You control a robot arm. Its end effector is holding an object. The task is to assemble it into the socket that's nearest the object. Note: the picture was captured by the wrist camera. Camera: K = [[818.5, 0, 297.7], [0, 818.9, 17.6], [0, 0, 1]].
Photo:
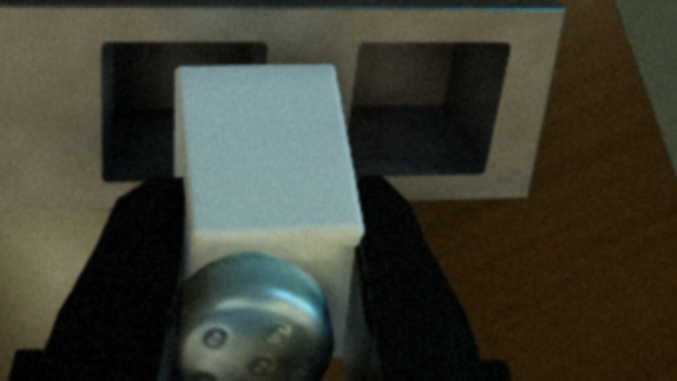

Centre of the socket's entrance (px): [182, 114]
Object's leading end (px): [252, 131]
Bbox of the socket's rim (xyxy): [97, 41, 267, 182]
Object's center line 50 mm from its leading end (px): [267, 284]
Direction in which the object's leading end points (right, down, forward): [-0.10, -0.40, 0.91]
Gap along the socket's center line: 1.0 mm
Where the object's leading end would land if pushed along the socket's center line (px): [251, 129]
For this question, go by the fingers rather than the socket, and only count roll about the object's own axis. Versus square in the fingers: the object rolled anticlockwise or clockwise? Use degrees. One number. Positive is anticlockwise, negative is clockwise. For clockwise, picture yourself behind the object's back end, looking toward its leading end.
1
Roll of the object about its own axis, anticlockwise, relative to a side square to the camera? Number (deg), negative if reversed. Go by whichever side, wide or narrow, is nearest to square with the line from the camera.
-6
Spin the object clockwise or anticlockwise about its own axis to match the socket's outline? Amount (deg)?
Clockwise, 1°
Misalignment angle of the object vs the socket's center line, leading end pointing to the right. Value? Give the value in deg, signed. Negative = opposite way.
1
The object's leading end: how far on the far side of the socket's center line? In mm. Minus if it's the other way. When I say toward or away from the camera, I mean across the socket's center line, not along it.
5.6
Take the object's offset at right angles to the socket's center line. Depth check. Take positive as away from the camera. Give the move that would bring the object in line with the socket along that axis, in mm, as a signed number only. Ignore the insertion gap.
-5.6
